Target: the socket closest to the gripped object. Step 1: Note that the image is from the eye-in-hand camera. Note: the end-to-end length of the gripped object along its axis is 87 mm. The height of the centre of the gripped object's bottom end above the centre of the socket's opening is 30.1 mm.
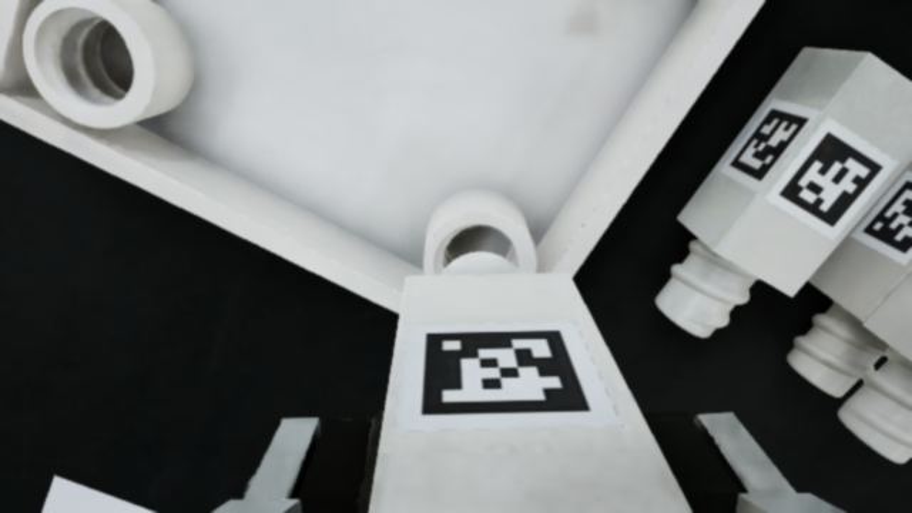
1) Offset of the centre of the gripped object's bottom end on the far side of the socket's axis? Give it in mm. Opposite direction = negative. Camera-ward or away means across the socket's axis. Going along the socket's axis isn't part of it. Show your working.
Leading end at (479, 290), socket at (477, 263)
Gap along the axis ≈ 30.1 mm
Pushed straight in, it lands at (475, 244)
Its miss has a component of 19.6 px towards the camera
Scale that way ≈ 3.3 px/mm
Offset = 19.6 / 3.3 = 5.9 mm
Answer: -5.9
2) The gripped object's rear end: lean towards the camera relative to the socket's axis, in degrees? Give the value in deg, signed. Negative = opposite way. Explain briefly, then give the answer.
If it were straight, the gripped object would be seen about 25° from end-on
It's seen about 25° from end-on
Its rear end leans 25 - 25 = 0°
Answer: 0
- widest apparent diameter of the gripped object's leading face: 87 px
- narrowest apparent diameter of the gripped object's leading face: 79 px
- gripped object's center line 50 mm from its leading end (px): (498, 426)
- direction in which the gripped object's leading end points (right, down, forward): [-0.02, -0.36, 0.93]
